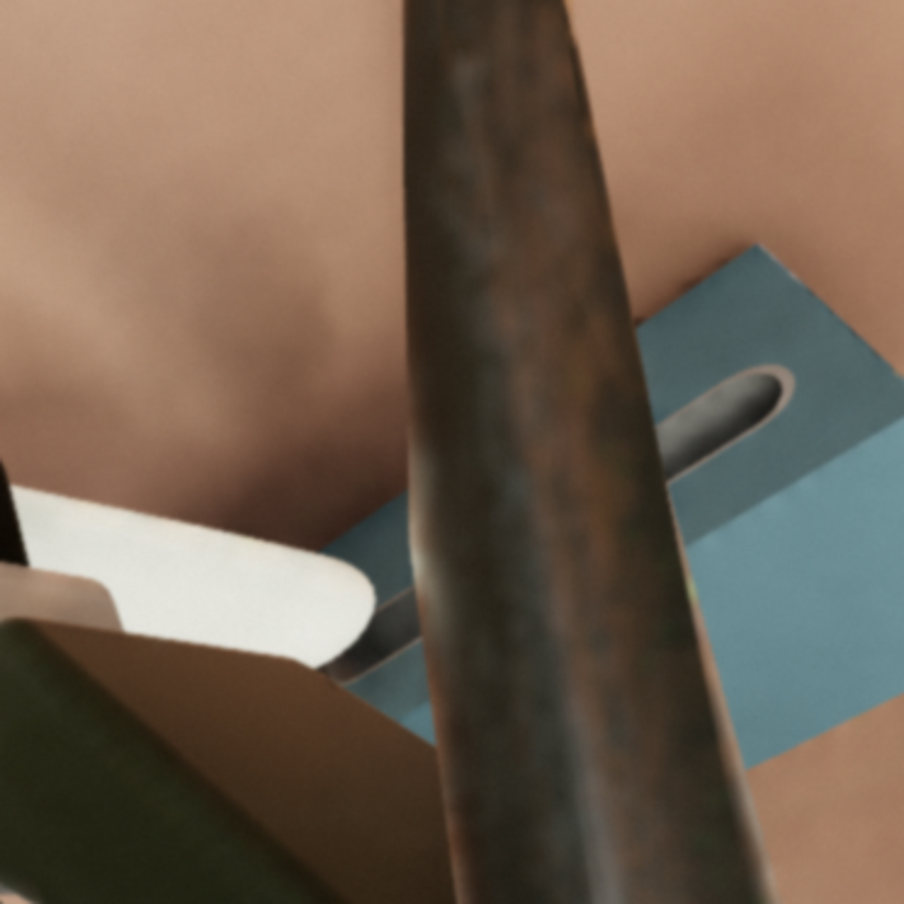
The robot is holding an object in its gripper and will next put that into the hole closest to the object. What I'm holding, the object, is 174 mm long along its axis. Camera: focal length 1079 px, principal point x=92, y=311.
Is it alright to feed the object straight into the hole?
Not yet. Tilt the object's rear end 16 degrees toward the top of the picture and 8 degrees to the far side, pivoting on its leading end. Shift the object 4.5 mm toward the top of the picture and 3.2 mm to the far side. Then guide it straight in.
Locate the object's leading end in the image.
x=349, y=634
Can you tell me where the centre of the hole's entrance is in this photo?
x=391, y=628
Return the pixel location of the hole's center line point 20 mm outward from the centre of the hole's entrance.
x=301, y=559
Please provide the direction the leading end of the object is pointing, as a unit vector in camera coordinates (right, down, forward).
[0.83, 0.33, 0.45]
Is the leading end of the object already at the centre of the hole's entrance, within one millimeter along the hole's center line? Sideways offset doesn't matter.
no
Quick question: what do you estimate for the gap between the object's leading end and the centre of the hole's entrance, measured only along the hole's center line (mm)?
8.2 mm
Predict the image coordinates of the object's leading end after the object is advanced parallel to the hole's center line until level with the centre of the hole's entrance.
x=386, y=662
